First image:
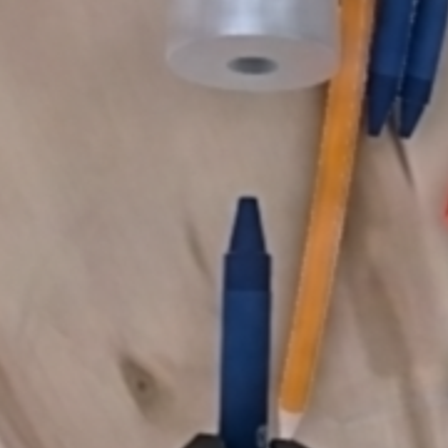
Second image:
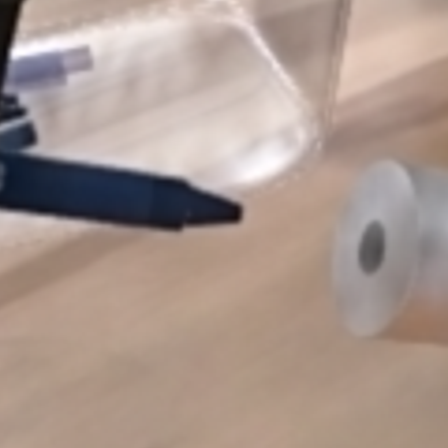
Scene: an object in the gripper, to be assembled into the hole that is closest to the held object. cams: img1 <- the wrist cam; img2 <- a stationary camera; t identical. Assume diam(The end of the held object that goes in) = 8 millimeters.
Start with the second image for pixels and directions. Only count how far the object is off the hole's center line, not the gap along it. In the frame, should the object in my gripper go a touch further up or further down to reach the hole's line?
down
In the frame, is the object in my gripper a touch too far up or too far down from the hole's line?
up
